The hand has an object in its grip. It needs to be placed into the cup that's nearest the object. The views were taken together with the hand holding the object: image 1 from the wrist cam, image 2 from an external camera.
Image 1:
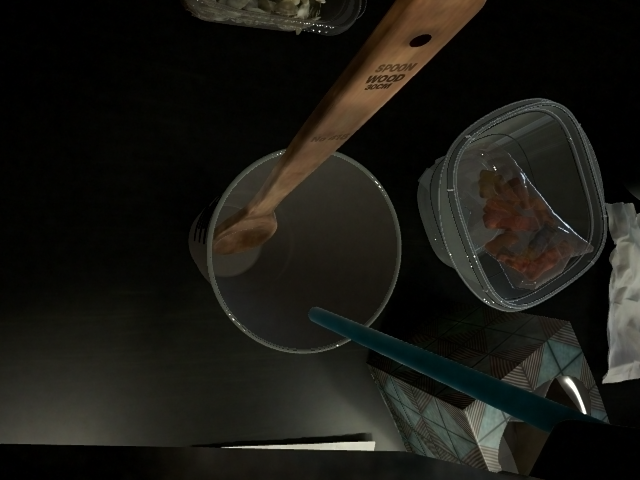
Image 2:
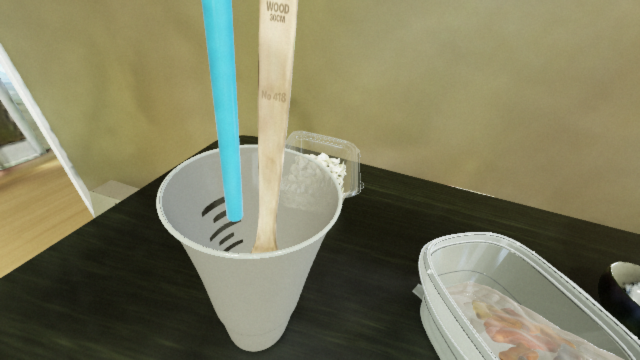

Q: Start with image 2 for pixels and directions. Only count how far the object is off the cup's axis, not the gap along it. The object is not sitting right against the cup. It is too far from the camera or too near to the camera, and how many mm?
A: Too near to the camera, by 26.9 mm.

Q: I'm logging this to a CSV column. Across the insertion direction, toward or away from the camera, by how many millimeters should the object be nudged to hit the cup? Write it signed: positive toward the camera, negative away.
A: -26.9

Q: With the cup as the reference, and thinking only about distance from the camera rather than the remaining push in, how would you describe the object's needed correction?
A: Further from the camera

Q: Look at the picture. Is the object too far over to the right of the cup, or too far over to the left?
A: left
